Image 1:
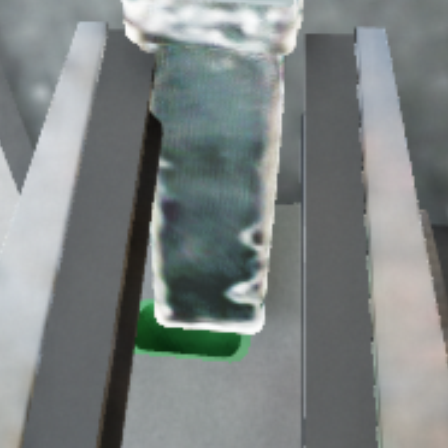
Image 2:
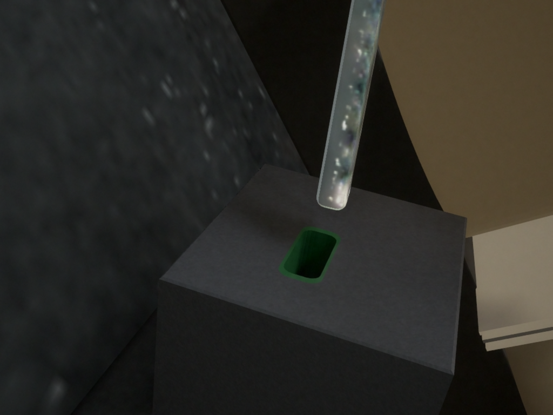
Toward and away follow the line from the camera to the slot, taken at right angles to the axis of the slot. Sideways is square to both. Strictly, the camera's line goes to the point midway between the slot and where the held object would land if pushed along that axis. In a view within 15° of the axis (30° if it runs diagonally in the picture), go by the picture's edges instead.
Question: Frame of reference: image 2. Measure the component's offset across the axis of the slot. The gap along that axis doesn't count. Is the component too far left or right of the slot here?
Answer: right

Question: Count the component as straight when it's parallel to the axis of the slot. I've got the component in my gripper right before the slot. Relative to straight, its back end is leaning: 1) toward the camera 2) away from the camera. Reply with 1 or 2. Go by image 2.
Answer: 2

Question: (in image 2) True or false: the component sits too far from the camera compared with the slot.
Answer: True

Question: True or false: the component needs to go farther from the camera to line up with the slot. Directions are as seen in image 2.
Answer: False

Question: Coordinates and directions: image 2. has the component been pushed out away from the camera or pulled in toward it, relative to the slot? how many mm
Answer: pushed out away from the camera, 8.2 mm
